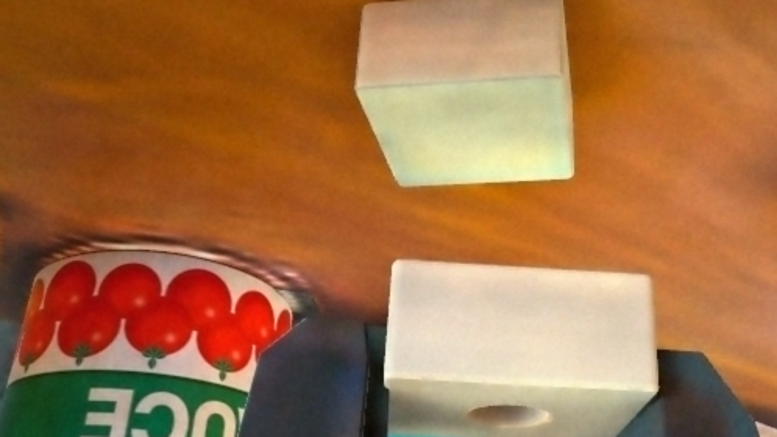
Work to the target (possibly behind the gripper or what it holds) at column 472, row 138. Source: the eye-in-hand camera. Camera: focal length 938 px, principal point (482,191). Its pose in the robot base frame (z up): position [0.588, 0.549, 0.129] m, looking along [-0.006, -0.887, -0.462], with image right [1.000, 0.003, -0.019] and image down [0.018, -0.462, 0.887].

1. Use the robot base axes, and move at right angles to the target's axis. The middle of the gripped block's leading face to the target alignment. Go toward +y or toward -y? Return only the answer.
-y
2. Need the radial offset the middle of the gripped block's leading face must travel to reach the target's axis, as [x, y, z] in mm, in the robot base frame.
[-5.8, -4.6, 0.0]
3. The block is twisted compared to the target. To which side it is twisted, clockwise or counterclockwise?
Clockwise
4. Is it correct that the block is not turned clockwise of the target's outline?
No
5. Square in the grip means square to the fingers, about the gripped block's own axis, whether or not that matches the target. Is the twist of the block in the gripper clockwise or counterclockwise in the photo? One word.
counterclockwise
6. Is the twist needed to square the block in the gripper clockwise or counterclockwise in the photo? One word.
clockwise
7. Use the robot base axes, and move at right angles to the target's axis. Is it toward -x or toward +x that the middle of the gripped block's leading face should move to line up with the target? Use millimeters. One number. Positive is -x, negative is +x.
5.8
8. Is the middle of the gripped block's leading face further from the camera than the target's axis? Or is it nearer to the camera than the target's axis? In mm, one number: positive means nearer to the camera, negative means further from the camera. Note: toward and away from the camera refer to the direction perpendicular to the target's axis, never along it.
4.6
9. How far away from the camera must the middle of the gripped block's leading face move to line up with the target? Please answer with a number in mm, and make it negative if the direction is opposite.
4.6
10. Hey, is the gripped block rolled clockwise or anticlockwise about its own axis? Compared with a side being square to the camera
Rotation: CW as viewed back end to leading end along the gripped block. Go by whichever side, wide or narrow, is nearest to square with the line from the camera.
clockwise
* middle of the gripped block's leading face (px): (510,307)
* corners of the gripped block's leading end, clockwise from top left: (392,256), (654,272), (604,348), (392,336)
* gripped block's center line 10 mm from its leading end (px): (509,381)
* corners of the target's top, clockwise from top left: (351,88), (565,75), (575,181), (397,189)
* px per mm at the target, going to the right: 6.6
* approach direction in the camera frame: [0.02, -0.89, 0.46]
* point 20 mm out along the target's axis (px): (469,260)
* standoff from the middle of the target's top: 28.7 mm
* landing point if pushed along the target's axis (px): (511,123)
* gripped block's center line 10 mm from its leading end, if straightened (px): (510,381)
